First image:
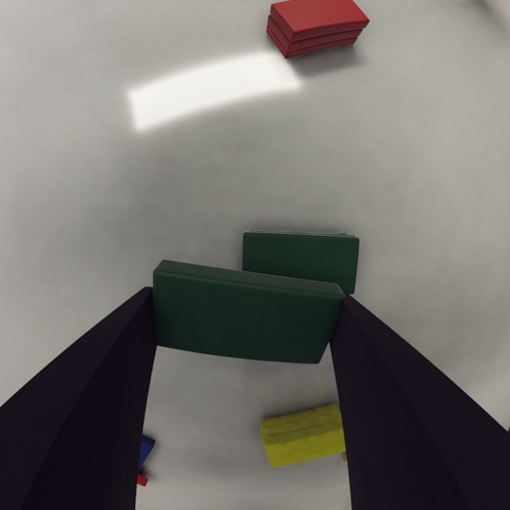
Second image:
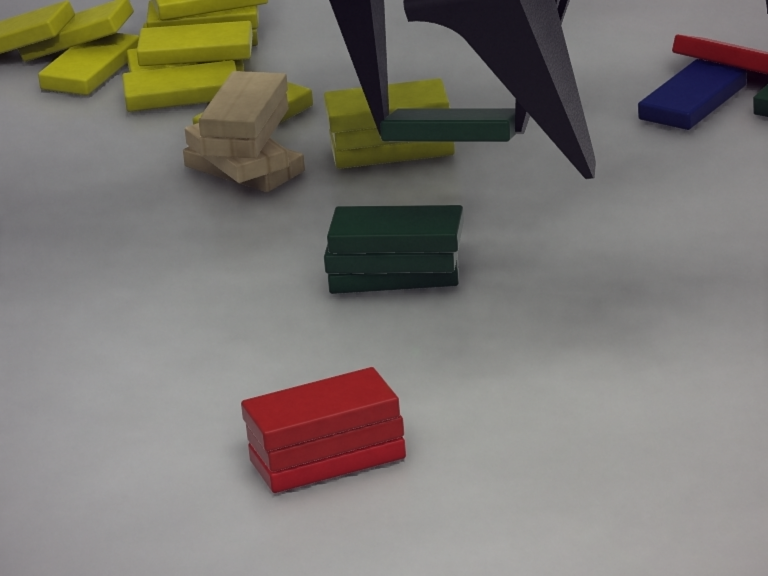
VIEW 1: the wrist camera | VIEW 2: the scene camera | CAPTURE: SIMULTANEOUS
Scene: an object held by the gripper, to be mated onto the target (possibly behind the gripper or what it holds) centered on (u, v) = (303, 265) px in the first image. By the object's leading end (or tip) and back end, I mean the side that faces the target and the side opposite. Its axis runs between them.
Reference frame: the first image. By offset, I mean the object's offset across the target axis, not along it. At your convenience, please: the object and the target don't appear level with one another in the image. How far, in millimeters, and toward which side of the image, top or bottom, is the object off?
Toward the bottom, 6 mm
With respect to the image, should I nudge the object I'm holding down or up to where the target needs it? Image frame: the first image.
up
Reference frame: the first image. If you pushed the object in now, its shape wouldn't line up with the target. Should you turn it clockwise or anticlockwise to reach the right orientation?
Turn it anticlockwise.
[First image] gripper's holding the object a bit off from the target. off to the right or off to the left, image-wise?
to the left
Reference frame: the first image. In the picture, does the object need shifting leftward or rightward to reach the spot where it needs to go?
It needs shifting rightward.
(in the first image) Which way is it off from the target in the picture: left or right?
Left
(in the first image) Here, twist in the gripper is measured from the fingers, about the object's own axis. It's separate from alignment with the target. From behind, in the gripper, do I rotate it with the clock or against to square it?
against
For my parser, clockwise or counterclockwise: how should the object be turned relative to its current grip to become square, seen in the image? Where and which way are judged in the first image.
counterclockwise
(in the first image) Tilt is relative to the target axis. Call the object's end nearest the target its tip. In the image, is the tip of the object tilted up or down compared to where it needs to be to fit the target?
up
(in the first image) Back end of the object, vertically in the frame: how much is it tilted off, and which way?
14°, down
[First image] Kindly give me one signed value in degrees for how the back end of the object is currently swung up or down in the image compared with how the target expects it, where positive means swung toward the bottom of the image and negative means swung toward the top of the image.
+14°
